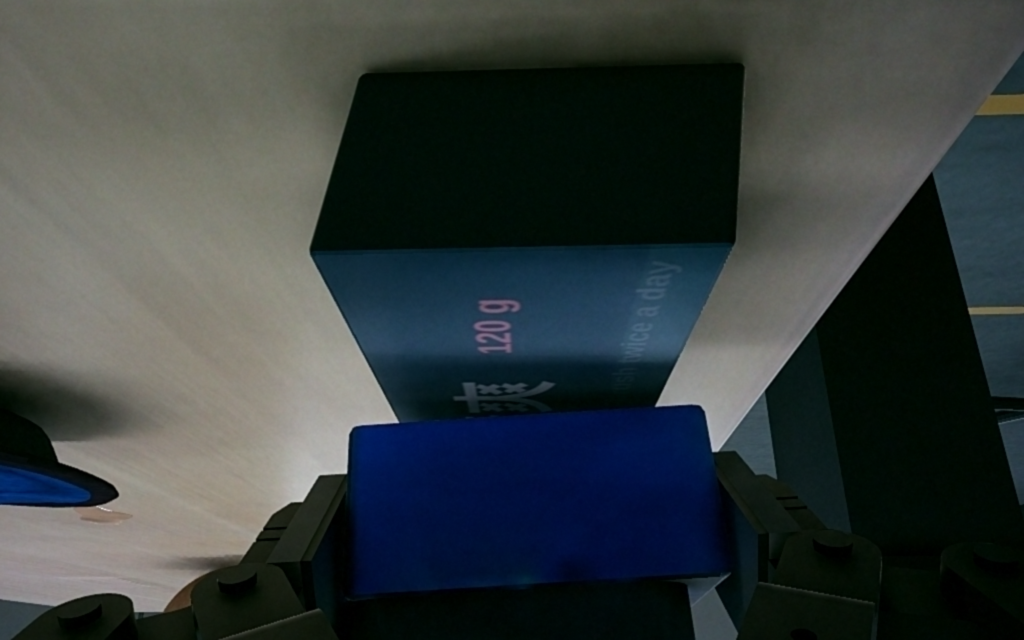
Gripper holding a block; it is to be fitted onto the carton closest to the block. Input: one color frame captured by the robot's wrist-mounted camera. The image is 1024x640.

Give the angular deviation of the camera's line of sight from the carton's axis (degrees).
74.1°

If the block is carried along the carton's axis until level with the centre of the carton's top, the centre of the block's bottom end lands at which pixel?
[524, 431]

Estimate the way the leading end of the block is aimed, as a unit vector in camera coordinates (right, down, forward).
[-0.05, -0.88, 0.47]

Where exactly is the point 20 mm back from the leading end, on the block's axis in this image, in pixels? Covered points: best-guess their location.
[531, 562]

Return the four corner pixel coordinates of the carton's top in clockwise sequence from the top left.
[301, 248], [741, 243], [611, 503], [439, 504]

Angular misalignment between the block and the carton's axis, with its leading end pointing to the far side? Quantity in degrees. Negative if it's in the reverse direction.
4.3

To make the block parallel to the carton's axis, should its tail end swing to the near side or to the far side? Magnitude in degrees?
Far side, 4.3°

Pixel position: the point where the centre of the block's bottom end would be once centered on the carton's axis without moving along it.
[524, 466]

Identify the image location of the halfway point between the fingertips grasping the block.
[529, 512]

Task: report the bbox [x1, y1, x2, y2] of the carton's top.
[301, 243, 741, 504]

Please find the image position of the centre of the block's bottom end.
[525, 466]

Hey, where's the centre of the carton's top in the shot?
[523, 431]

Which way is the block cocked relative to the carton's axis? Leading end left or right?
Left
